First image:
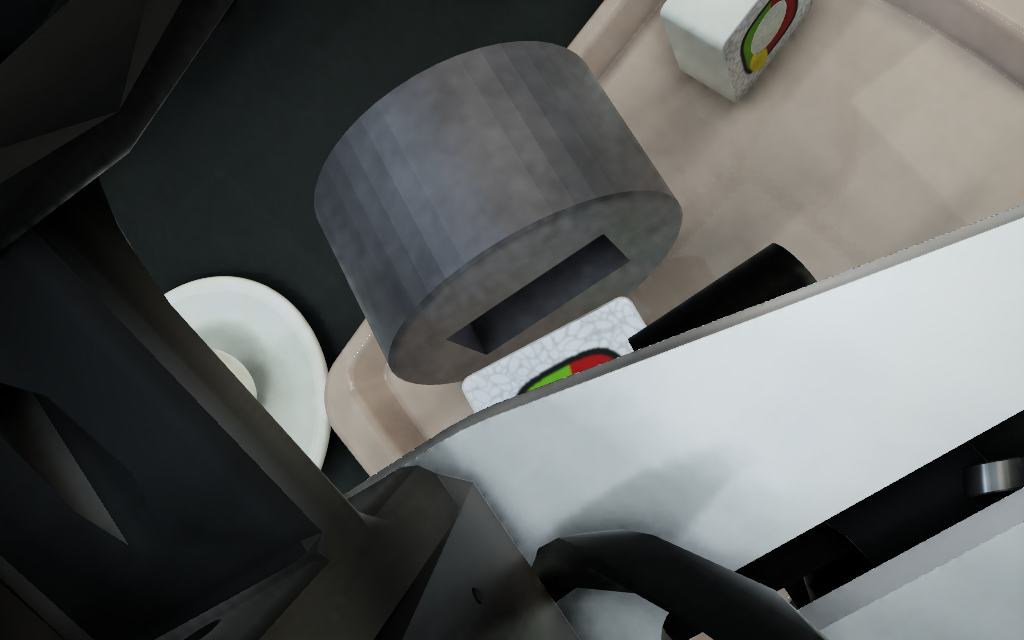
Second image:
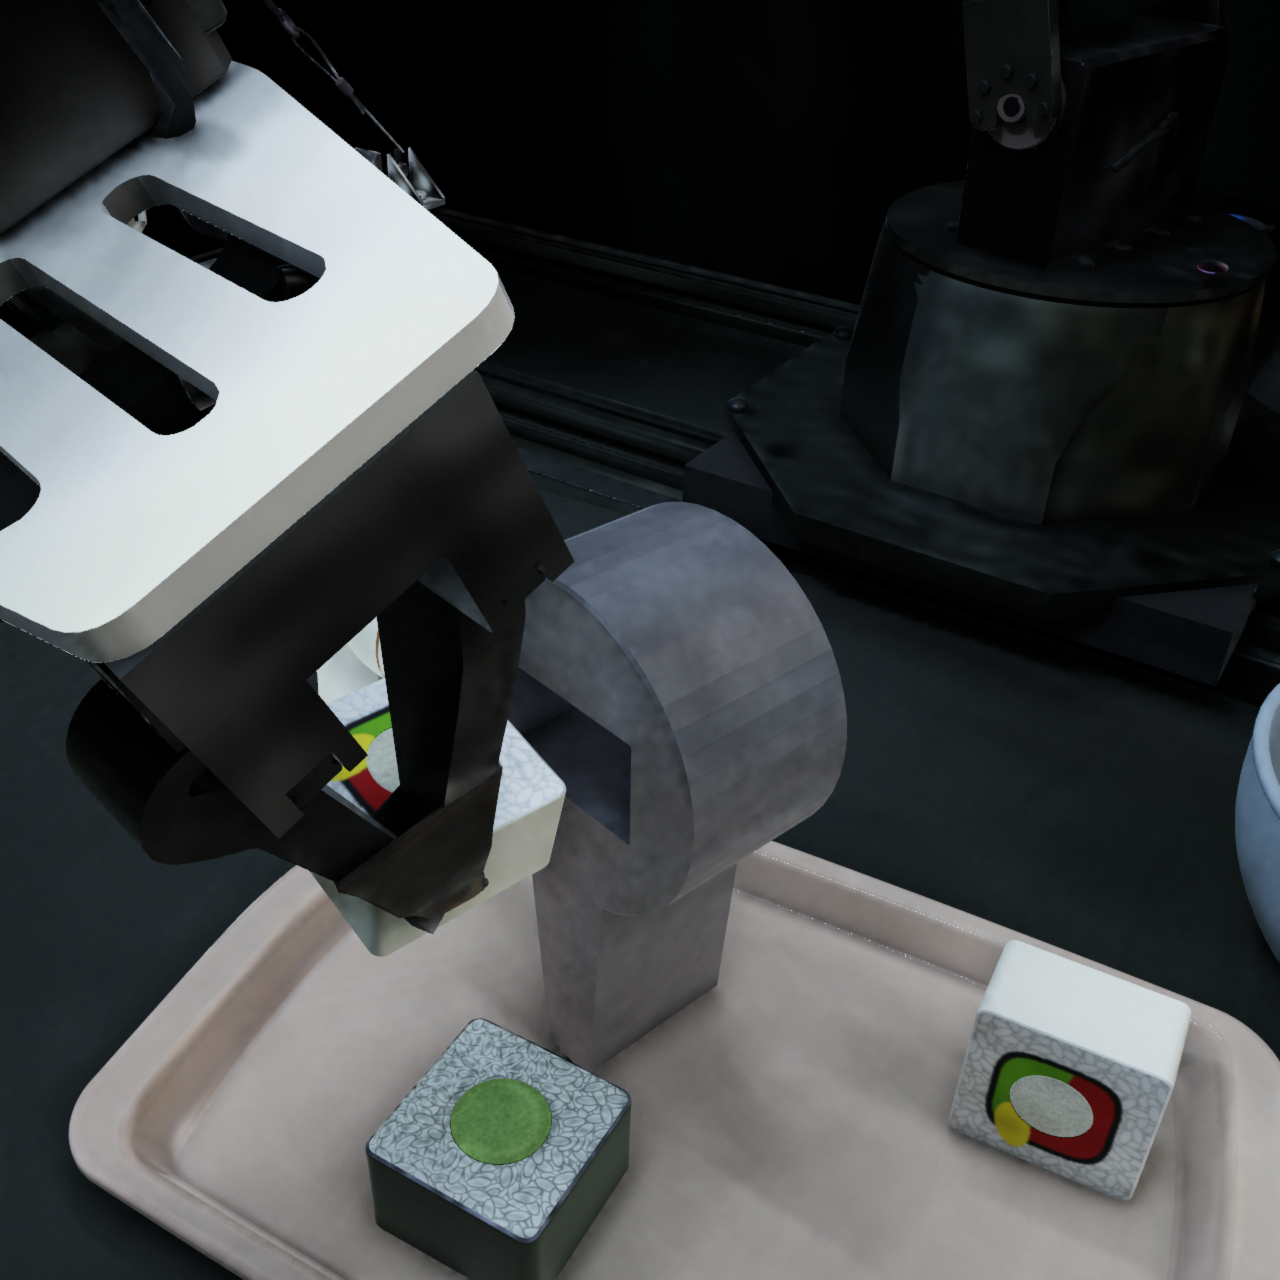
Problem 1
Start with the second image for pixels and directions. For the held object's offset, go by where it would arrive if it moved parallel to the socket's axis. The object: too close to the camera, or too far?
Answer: Too far
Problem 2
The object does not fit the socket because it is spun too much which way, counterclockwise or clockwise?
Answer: clockwise
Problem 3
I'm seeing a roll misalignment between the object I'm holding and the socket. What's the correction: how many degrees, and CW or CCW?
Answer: 16° CCW
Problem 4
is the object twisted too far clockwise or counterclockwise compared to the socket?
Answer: clockwise
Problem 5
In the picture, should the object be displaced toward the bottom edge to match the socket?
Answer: Yes
